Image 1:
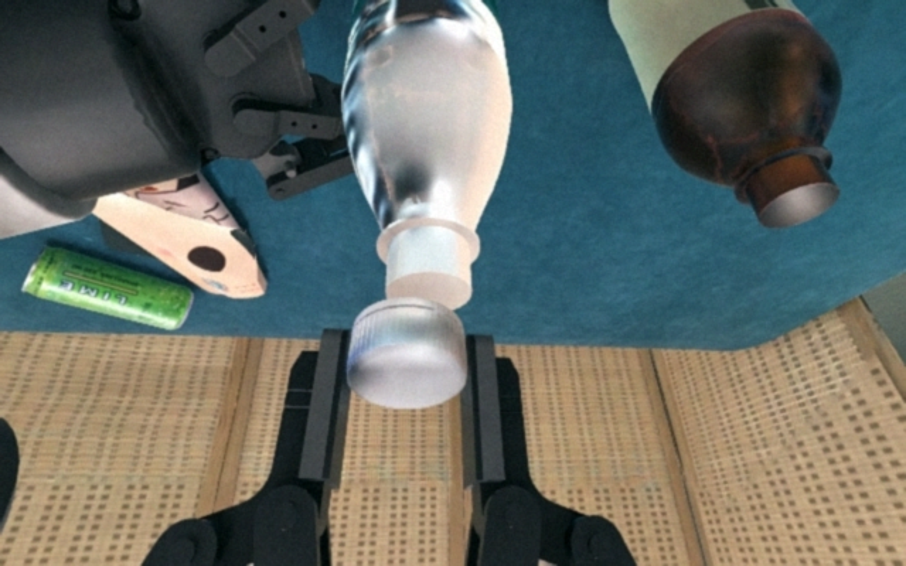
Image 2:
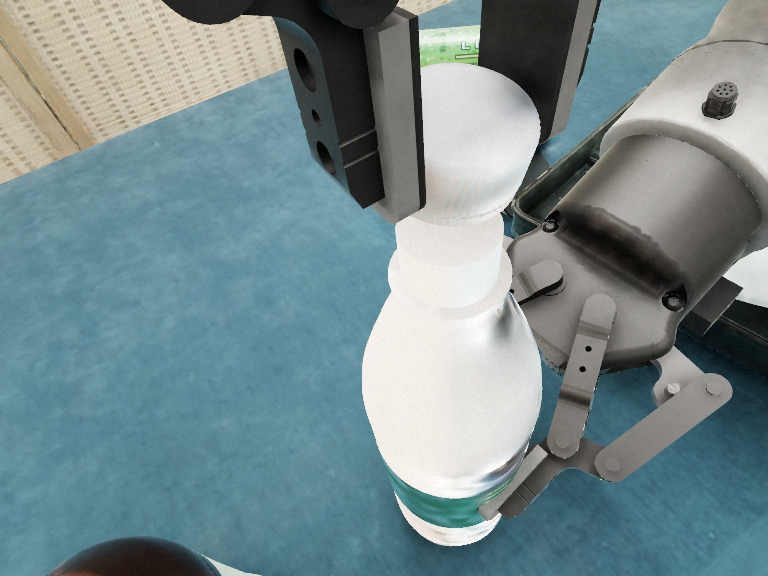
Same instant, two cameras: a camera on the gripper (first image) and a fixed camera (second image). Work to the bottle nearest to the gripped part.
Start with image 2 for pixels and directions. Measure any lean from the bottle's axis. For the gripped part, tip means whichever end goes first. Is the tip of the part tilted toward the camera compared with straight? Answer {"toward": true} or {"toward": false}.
{"toward": false}
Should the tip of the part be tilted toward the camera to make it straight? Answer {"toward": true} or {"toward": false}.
{"toward": true}
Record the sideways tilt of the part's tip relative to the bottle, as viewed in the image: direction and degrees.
Left, 8°
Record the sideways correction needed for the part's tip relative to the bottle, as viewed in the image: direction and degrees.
Right, 8°
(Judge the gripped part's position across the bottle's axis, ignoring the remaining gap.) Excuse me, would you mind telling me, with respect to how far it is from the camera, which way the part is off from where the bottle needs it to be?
Too far from the camera
